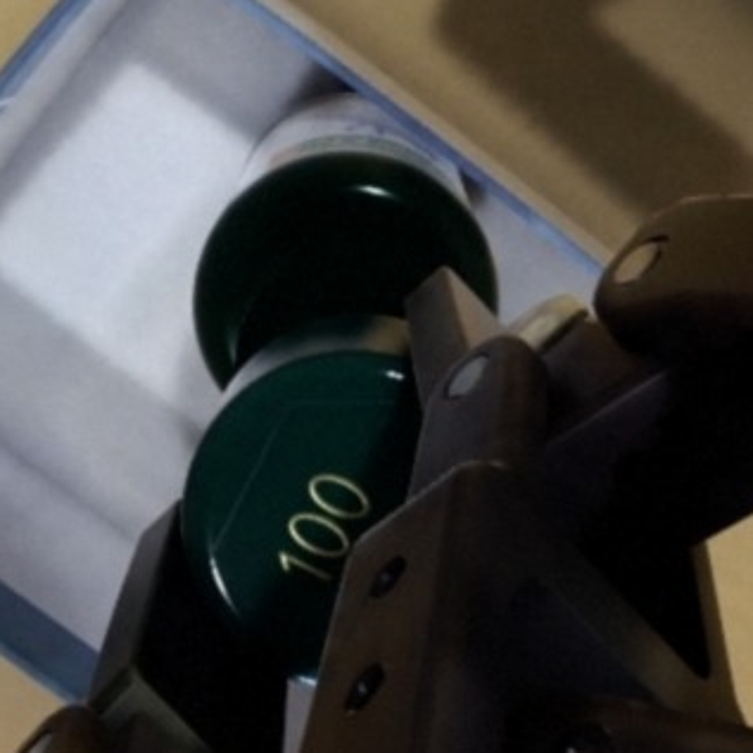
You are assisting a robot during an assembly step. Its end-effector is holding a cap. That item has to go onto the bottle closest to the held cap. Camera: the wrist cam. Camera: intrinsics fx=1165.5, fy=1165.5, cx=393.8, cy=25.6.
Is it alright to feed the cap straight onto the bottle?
No. Swing the cap's tail end 2.5 degrees to the right, pivoting on its leading end. Move the cap 2 mm to the left and 8 mm nearer to the camera. Then push it straight on.
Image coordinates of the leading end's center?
[360, 464]
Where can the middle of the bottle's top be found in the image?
[344, 361]
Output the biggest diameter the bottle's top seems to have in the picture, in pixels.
220 px
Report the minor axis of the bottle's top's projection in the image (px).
212 px
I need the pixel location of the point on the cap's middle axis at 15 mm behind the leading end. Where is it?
[354, 518]
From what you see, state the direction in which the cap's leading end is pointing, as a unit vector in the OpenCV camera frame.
[0.02, -0.04, 1.00]
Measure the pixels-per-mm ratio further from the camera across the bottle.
6.9
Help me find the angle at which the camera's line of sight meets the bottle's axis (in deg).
20.0 degrees
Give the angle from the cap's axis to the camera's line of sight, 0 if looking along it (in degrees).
22.9 degrees
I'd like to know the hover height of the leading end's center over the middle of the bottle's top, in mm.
16 mm
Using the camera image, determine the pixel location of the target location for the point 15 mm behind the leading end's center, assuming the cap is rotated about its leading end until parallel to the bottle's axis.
[360, 522]
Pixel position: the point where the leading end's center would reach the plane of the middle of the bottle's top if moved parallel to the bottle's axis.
[360, 413]
